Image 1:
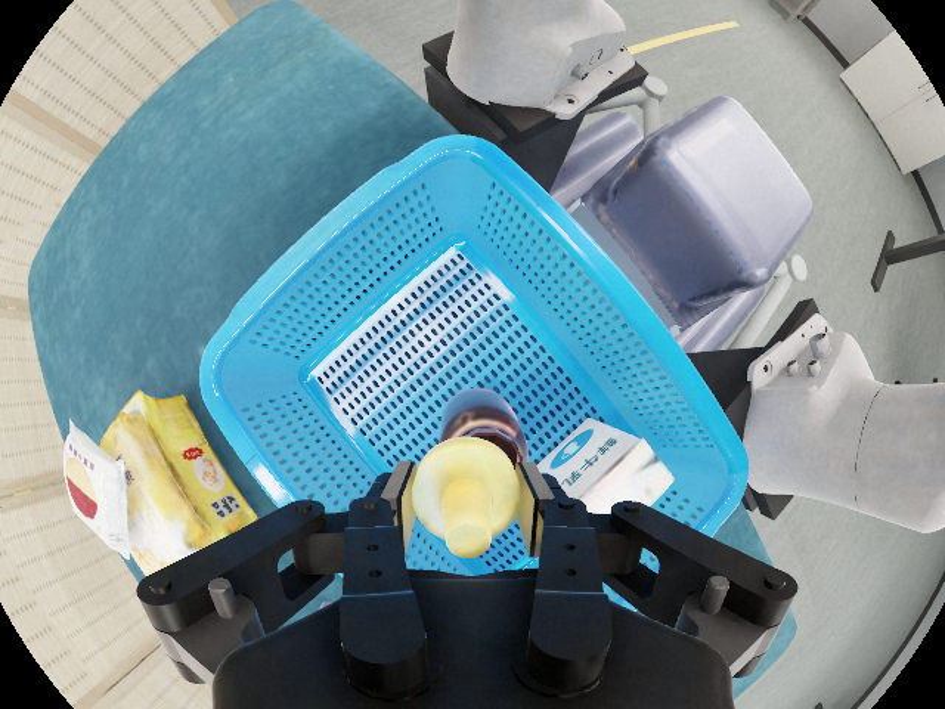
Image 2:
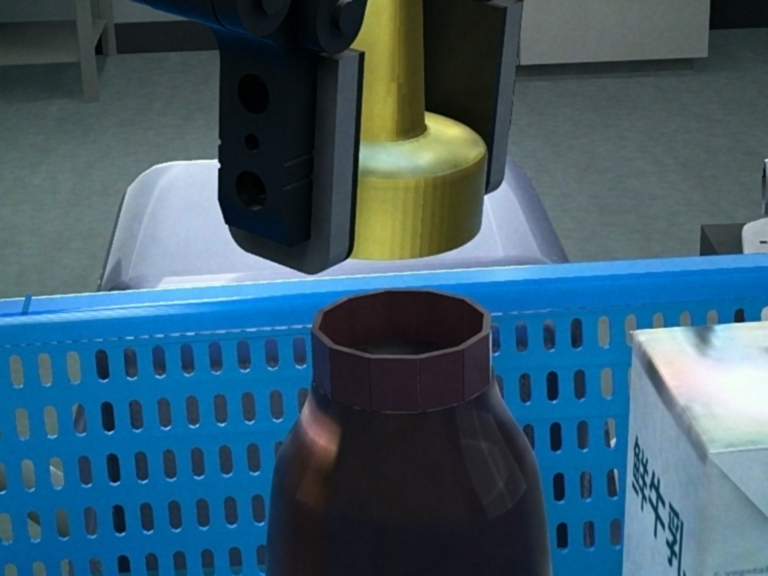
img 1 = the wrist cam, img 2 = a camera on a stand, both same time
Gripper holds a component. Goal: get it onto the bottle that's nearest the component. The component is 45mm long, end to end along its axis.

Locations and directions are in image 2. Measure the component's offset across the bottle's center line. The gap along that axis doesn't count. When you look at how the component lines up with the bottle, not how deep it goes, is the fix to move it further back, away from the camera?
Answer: Yes
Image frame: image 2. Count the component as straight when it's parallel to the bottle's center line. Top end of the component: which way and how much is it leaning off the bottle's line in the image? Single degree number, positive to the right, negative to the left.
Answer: 5°
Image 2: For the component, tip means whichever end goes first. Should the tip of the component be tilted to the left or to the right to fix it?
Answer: The tip should be tilted to the right.
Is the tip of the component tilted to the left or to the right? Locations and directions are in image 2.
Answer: The tip is tilted to the left.
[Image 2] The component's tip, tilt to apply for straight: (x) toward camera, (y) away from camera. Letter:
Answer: x
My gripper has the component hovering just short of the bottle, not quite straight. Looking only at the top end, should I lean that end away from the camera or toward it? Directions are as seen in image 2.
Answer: Away from the camera.
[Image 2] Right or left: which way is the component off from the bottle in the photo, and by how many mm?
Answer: Left, 5.4 mm
